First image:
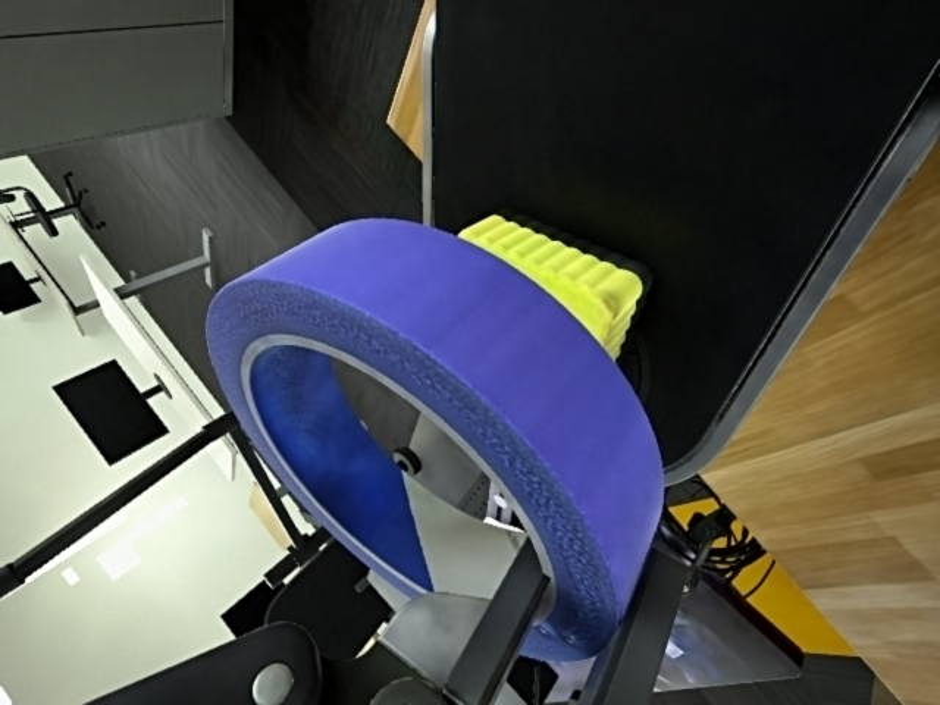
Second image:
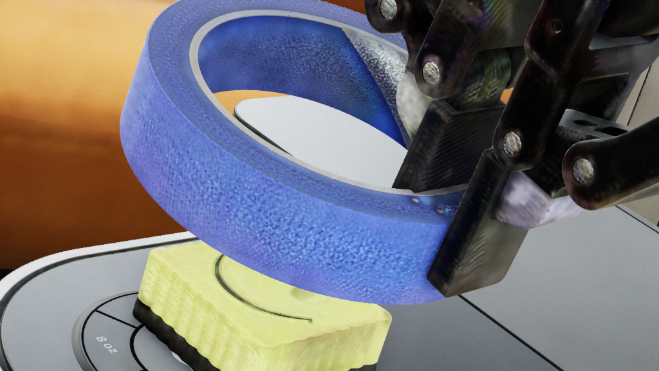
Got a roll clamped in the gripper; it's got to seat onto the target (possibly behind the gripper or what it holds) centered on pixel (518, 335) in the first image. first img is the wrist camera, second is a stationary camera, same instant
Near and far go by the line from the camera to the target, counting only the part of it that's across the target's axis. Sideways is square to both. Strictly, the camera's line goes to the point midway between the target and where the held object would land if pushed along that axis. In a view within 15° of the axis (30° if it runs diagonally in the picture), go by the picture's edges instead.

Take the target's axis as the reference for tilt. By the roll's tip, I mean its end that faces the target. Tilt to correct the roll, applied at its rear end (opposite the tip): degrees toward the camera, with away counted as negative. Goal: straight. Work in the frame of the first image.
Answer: -2°

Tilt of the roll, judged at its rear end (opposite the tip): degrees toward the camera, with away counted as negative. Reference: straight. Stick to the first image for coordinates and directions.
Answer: 2°

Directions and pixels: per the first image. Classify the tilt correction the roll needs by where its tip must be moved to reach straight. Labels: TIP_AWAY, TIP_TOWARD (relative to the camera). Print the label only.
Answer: TIP_TOWARD

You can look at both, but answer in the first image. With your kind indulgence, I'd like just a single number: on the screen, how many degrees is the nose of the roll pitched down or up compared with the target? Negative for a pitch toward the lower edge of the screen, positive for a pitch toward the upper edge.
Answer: +8°

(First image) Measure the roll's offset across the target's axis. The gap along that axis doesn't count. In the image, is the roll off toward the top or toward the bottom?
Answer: Bottom

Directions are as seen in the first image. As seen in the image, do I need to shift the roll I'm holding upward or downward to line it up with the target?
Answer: upward

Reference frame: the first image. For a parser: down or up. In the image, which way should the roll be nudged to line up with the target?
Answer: up
